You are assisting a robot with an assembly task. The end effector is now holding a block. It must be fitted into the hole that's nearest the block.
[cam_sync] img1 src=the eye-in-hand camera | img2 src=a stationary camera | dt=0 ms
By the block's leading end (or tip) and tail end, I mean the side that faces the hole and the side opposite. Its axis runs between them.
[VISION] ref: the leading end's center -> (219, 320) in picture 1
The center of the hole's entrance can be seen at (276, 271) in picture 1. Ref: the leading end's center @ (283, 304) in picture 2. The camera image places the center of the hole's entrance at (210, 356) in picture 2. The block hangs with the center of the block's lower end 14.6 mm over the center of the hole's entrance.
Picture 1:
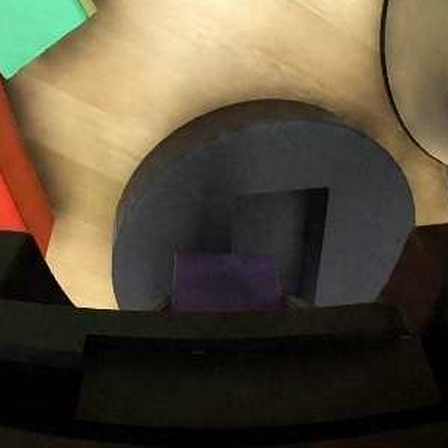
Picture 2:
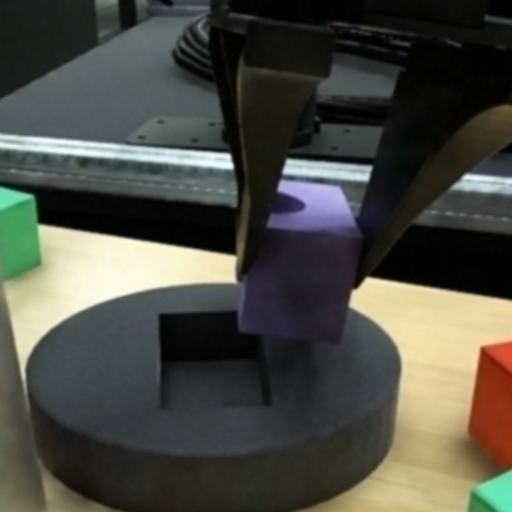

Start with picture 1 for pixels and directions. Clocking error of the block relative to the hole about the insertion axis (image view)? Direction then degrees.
CW 2.0 deg
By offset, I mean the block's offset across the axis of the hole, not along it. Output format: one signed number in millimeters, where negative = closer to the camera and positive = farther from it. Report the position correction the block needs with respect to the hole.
-2
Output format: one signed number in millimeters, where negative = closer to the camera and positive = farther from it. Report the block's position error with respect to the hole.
2
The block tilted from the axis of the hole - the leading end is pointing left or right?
right
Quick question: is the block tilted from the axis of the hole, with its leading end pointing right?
yes
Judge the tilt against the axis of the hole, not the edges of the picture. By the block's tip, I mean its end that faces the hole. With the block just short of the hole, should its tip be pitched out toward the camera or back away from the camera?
Back away from the camera
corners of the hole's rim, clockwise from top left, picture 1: (233, 194), (329, 186), (310, 328), (228, 341)
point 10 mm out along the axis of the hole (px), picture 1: (283, 284)
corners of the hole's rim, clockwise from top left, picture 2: (158, 313), (258, 309), (273, 406), (155, 409)
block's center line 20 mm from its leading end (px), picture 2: (293, 251)
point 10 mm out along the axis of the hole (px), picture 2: (210, 331)
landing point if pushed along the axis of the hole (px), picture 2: (282, 339)
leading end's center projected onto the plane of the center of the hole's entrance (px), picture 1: (212, 299)
